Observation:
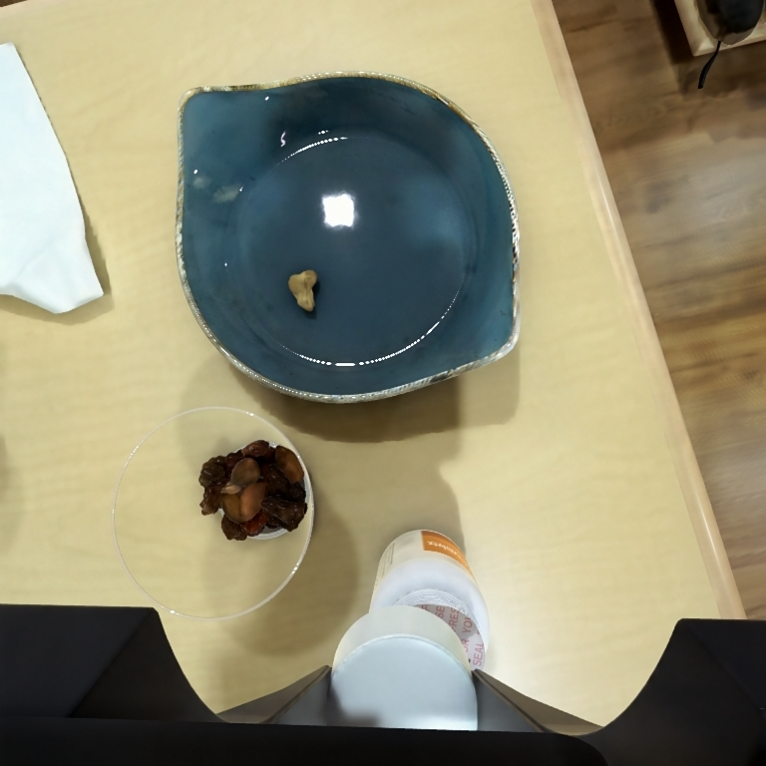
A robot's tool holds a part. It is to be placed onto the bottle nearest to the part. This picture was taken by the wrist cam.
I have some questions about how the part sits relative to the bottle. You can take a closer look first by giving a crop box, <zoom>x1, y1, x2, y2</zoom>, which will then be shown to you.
<zoom>240, 446, 560, 766</zoom>
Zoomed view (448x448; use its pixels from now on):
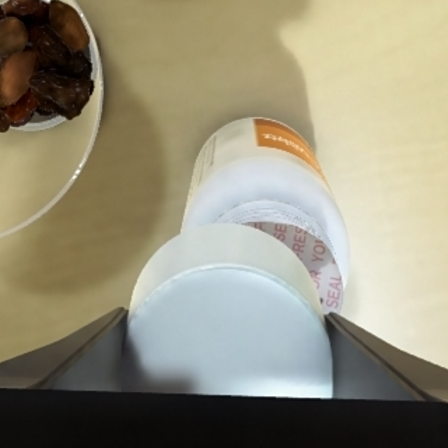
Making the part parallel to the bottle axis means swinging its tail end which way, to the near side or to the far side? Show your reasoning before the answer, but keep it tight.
Leading end at (225, 319)
10 mm back along its center line: (226, 350)
If it were straight, that would be at (224, 345)
The difference has a component of 4.6 px to the far side
At about 5.03 px/mm, that's 4.6 / 5.03 = 0.9 mm
Its tail end leans asin(0.9 / 10) = 5° that way, so its leading end points to the near side
Final answer: Near side
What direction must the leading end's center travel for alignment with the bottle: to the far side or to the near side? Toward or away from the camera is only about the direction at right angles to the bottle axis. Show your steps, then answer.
Leading end at (225, 319), bottle at (268, 294)
Gap along the axis ≈ 14.0 mm
Pushed straight on, it lands at (226, 288)
Its miss has a component of 6.5 px to the near side
Scale that way ≈ 4.2 px/mm
Offset = 6.5 / 4.2 = 1.5 mm
Final answer: Far side
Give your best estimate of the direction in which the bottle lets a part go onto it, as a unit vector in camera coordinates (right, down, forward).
[0.06, 0.11, 0.99]
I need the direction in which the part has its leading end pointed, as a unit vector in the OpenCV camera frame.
[0.03, 0.02, 1.00]
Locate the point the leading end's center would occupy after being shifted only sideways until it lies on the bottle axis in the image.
(271, 326)
